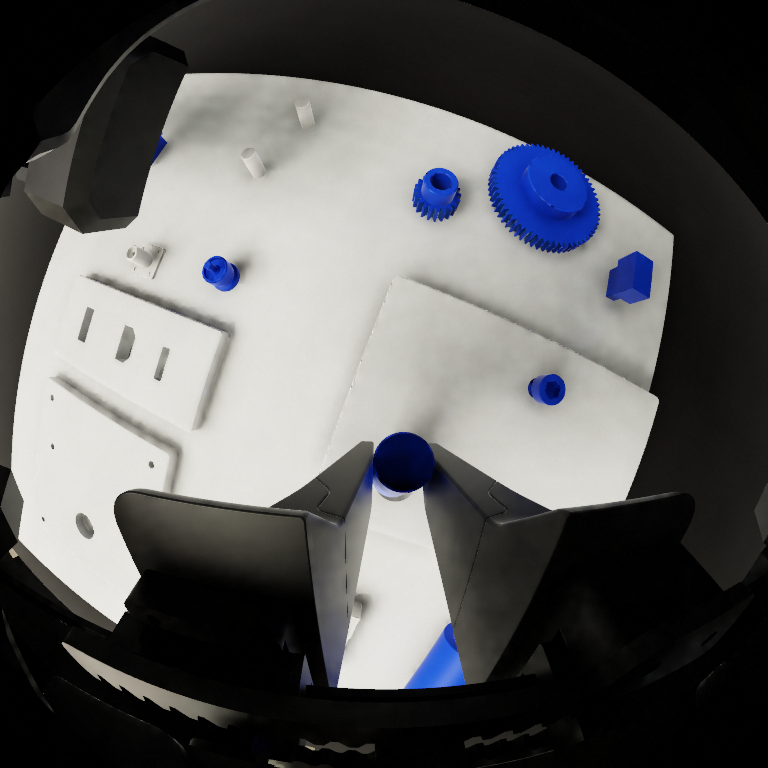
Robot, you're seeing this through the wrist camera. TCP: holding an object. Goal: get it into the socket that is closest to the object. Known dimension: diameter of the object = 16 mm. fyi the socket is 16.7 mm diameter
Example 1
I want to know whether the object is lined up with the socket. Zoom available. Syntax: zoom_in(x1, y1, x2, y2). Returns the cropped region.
zoom_in(300, 380, 510, 590)
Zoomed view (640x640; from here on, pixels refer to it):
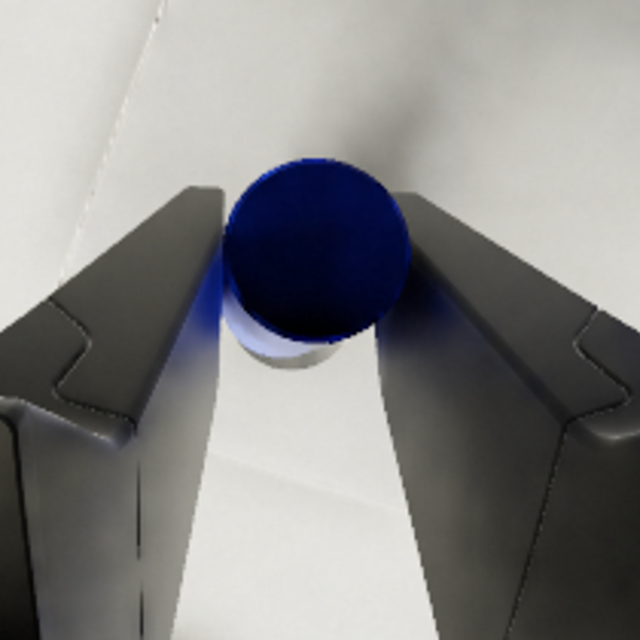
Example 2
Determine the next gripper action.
Tilt the object's rear end 4° left and 20° away from the camera, pivoting on its leading end. Shift the object 1.2 mm right and 4.6 mm away from the camera. Then guide it straight in.
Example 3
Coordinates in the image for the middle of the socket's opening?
[293, 312]
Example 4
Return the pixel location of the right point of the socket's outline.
[354, 302]
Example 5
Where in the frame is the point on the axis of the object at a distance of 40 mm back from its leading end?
[308, 261]
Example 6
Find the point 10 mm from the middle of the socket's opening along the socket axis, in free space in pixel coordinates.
[296, 335]
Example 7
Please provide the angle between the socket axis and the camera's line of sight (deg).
17°
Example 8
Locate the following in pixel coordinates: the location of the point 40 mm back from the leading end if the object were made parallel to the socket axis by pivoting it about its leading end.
[297, 412]
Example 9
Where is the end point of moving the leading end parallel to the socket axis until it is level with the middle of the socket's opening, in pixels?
[279, 282]
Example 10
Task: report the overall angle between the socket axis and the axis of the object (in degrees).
21°
